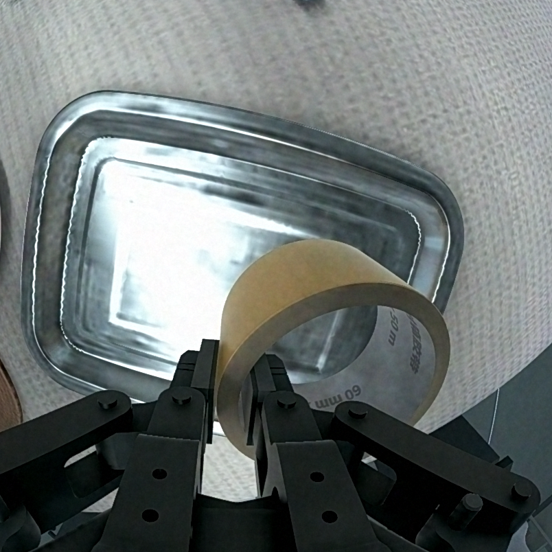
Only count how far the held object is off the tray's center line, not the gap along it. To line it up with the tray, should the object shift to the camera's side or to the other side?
the camera's side
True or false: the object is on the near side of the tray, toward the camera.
False
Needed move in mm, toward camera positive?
22.5 mm
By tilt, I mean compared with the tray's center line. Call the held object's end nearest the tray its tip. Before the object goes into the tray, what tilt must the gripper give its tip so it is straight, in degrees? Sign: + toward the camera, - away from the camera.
-7°
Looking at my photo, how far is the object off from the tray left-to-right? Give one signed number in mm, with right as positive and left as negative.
+38.5 mm
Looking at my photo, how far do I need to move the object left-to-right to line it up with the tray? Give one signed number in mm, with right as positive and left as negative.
-38.5 mm
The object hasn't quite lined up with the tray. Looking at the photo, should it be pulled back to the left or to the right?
It should be pulled back to the left.
